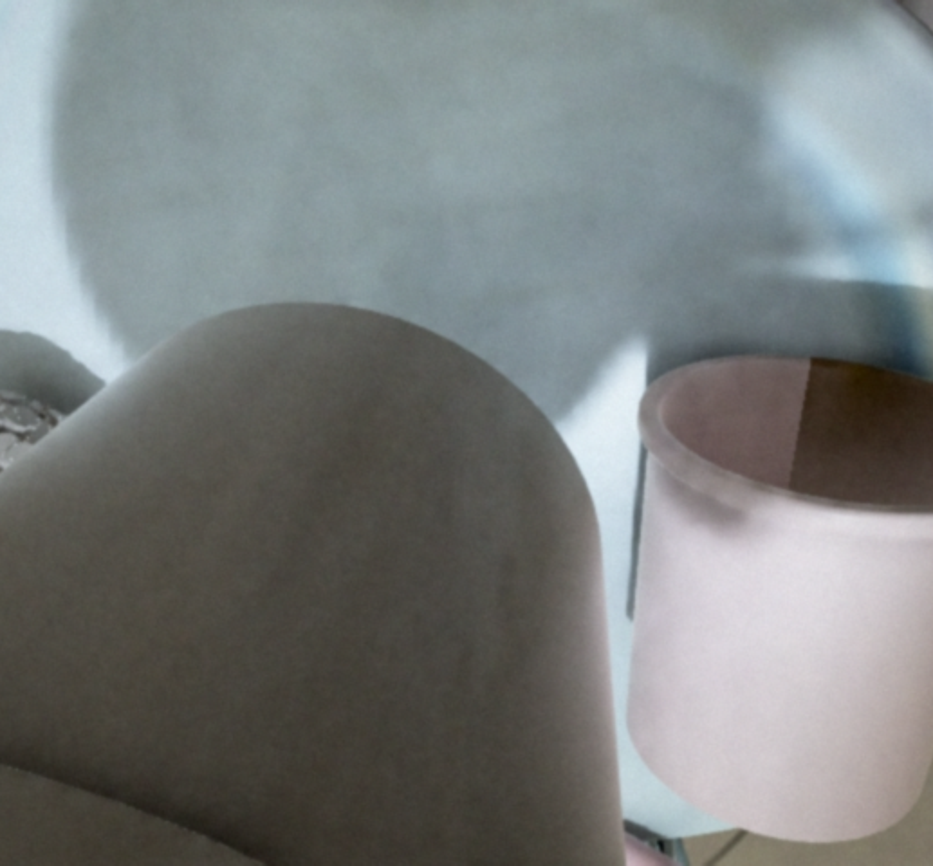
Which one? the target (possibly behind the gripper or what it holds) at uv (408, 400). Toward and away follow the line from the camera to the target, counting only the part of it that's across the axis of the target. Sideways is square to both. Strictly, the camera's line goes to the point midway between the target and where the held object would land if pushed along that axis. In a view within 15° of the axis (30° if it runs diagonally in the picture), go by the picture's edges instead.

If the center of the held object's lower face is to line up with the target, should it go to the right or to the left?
Left

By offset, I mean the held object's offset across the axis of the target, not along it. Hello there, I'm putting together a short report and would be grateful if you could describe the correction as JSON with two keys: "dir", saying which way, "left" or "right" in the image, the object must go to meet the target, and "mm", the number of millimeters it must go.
{"dir": "left", "mm": 2}

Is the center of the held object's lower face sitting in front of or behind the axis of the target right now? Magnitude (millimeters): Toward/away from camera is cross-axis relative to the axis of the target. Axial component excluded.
8 mm in front

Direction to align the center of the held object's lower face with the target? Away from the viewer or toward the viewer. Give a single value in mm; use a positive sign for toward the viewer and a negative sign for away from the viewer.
-8

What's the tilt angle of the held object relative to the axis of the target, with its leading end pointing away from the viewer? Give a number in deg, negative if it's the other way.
-7

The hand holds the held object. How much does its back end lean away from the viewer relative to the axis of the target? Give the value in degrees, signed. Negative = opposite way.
7

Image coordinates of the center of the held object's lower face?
(334, 540)

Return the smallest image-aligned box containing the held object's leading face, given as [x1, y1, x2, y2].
[91, 301, 600, 733]

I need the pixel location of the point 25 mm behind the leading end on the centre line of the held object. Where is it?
(308, 601)

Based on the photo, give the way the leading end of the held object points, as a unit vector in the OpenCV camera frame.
[0.23, -0.51, 0.83]

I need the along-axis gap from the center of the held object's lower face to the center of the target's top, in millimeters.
120

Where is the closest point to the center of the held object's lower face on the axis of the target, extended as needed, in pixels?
(312, 559)

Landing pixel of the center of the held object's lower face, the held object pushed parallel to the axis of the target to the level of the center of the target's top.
(425, 385)

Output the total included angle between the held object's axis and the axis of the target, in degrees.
8

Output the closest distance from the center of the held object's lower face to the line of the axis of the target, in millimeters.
9
